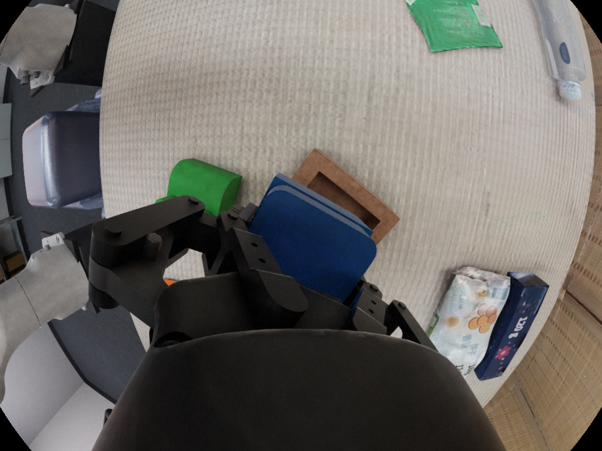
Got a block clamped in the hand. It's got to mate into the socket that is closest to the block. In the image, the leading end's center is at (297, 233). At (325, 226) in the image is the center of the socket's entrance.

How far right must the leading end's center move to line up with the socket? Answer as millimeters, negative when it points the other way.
+19.0
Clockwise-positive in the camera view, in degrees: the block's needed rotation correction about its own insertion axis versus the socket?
8°
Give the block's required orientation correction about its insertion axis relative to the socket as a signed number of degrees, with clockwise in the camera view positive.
8°
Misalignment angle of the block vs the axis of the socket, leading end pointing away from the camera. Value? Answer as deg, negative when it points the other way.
+5
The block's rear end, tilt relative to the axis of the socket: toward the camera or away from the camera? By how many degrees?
5 degrees toward
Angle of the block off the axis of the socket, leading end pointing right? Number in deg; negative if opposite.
-10
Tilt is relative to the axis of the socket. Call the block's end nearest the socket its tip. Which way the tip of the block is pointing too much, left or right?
It points too much to the left.
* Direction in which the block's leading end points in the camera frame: [-0.03, -0.27, 0.96]
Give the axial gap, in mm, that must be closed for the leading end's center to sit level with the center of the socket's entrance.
Hard to tell at this size: roughly 19 to 40 mm. A closer look would help.
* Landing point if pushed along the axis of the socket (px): (303, 220)
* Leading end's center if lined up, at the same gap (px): (323, 239)
